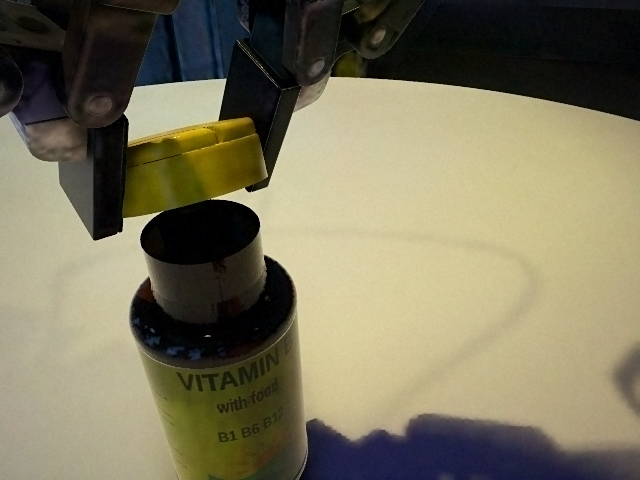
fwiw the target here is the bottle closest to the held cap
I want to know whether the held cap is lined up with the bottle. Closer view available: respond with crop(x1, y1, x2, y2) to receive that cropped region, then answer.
crop(40, 70, 300, 330)
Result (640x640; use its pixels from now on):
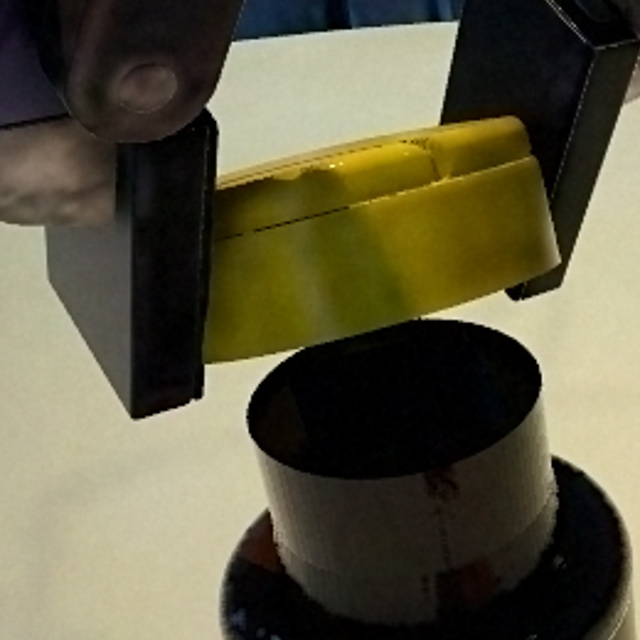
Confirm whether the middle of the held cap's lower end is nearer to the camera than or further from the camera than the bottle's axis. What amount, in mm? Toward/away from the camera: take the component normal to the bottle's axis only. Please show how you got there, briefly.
Bottom at [381, 307], bottle at [396, 391]
Gap along the axis ≈ 10.5 mm
Pushed straight on, it lands at [397, 389]
Its miss has a component of 1.9 px further from the camera
Scale that way ≈ 4.78 px/mm
Offset = 1.9 / 4.78 = 0.4 mm
Answer: 0.4 mm further
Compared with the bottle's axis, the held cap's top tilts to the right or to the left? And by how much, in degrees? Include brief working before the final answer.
Bottom at [381, 307]
10 mm back along its center line: [353, 215]
If it were straight, that would be at [365, 222]
The difference has a component of 10.9 px to the left
At about 9.9 px/mm, that's 10.9 / 9.9 = 1.1 mm
Its top leans asin(1.1 / 10) = 6° that way, so its bottom points to the right
Answer: 6° left
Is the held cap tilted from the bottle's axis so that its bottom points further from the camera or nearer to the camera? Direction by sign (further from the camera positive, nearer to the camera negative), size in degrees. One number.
-23
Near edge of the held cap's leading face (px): [375, 329]
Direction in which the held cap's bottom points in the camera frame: [0.24, 0.94, 0.23]
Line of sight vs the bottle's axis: 58°
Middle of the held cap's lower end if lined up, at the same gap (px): [380, 309]
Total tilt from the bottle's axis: 24°
